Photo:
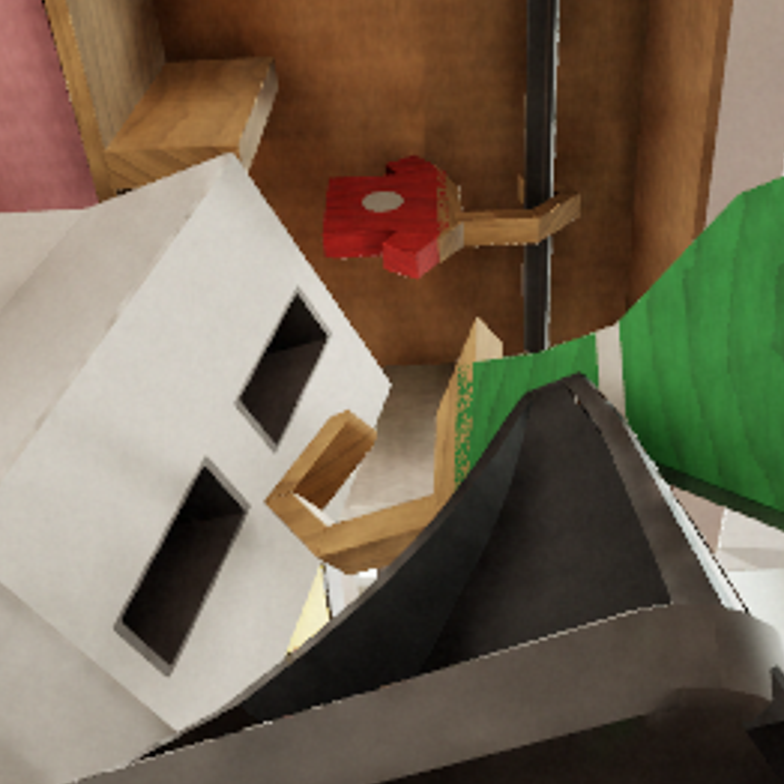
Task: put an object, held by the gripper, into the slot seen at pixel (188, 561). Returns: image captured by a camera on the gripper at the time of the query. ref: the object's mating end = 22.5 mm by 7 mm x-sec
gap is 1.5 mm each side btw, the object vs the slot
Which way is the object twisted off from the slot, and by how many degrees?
Counterclockwise, 15°
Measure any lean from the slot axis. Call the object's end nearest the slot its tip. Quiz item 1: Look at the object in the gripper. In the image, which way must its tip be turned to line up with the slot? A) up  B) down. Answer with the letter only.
A
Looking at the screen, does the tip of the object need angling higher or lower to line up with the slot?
Higher
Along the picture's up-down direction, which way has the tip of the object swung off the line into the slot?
Downward
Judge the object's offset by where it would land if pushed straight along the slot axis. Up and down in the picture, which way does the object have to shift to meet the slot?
Down
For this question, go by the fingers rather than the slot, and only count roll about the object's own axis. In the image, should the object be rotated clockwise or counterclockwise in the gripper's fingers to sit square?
clockwise
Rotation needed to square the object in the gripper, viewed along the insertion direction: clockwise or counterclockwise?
Clockwise
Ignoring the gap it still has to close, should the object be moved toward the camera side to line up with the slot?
Yes
